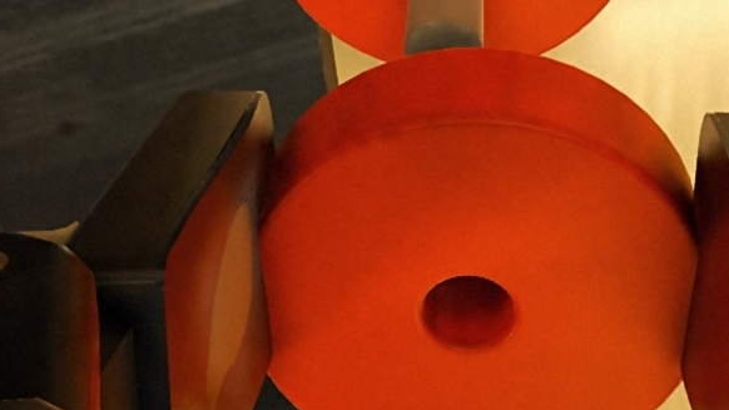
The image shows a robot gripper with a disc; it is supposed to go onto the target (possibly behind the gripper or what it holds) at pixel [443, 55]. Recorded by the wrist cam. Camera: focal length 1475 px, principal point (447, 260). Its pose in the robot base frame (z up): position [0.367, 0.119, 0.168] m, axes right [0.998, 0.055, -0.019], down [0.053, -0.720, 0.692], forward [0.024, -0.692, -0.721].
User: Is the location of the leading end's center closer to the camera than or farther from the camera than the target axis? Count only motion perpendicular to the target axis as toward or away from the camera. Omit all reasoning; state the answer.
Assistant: Farther
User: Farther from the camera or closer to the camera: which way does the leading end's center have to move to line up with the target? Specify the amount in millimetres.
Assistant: 8.7 mm closer
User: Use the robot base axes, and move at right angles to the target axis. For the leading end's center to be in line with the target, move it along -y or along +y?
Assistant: +y
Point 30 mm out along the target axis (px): (435, 302)
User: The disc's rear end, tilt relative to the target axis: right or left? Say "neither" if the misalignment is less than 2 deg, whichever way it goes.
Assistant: neither
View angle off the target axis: 36 deg
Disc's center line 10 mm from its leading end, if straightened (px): (476, 321)
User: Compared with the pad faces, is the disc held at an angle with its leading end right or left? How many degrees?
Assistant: 0 deg
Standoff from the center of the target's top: 13.5 mm
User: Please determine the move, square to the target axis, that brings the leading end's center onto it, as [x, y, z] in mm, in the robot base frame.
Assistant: [-3.5, 8.5, 0.0]
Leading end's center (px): (476, 235)
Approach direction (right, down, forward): [0.02, -0.69, 0.72]
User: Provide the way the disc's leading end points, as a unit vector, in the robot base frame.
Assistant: [0.02, -0.09, -1.00]
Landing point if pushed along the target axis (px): (477, 134)
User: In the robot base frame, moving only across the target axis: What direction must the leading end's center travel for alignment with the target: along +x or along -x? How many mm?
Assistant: 3.5 mm -x
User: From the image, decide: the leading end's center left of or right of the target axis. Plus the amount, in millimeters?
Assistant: 3.1 mm right
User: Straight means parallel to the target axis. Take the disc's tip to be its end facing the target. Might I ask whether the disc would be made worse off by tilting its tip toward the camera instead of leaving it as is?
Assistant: No
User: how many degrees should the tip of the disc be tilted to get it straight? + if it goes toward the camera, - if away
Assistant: +5°
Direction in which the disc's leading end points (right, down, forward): [0.03, -0.62, 0.78]
